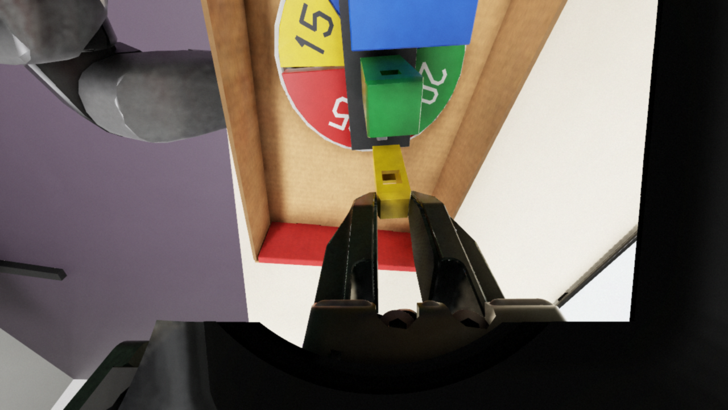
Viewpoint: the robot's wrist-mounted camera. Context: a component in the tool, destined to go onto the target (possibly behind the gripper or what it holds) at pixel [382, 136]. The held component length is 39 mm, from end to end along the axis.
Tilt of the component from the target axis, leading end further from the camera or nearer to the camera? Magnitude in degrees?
6° nearer

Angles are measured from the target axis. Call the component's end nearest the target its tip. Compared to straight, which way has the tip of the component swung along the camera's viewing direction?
Toward the camera

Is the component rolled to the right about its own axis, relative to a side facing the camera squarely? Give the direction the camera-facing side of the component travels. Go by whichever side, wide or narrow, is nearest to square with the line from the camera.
Yes

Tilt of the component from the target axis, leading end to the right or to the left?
Right

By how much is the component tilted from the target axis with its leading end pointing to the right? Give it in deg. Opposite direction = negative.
2

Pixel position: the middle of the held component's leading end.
(385, 156)

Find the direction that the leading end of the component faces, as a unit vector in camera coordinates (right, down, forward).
[-0.03, -0.72, 0.70]

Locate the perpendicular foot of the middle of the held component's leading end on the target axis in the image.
(387, 155)

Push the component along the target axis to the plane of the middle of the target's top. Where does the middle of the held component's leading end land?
(381, 136)
